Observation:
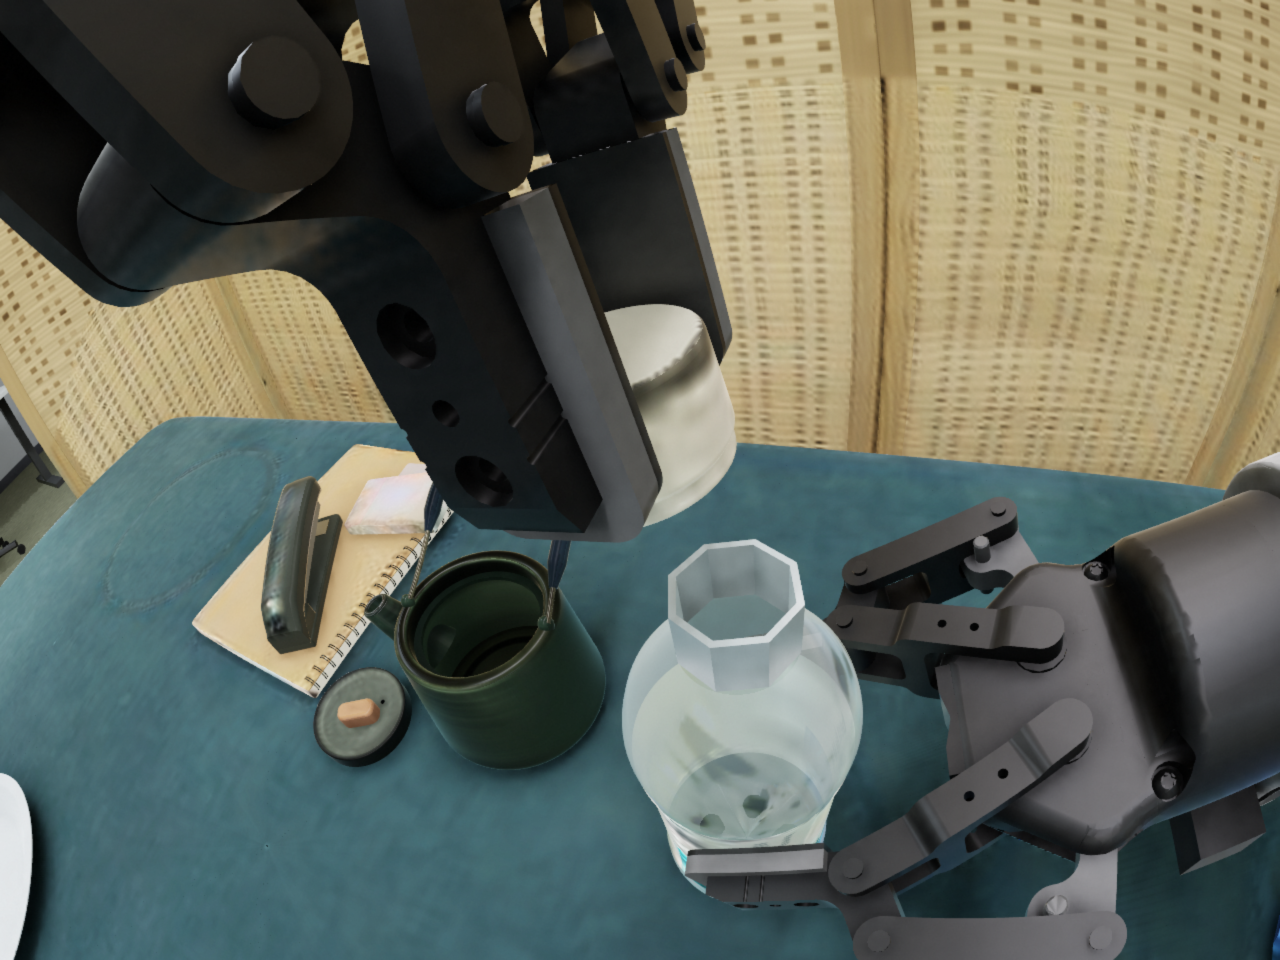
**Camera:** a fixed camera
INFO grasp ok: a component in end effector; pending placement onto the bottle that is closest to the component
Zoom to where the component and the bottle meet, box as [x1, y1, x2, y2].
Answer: [450, 370, 880, 800]
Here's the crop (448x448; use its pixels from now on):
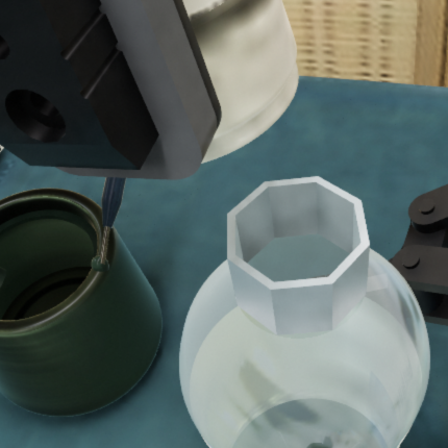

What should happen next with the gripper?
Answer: Swing the component's rear end 8° right and 3° toward the camera, pivoting on its bottom. Shift the component 12.4 mm right and 2.1 mm toward the camera. Then push it straight on.
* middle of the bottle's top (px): [296, 228]
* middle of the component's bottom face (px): [194, 96]
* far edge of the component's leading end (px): [192, 44]
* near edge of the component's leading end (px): [197, 166]
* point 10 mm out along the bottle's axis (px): [293, 189]
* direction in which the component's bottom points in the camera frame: [0.30, 0.77, 0.57]
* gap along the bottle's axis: 29.5 mm
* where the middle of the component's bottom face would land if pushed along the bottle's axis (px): [223, 230]
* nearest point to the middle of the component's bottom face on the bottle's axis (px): [284, 92]
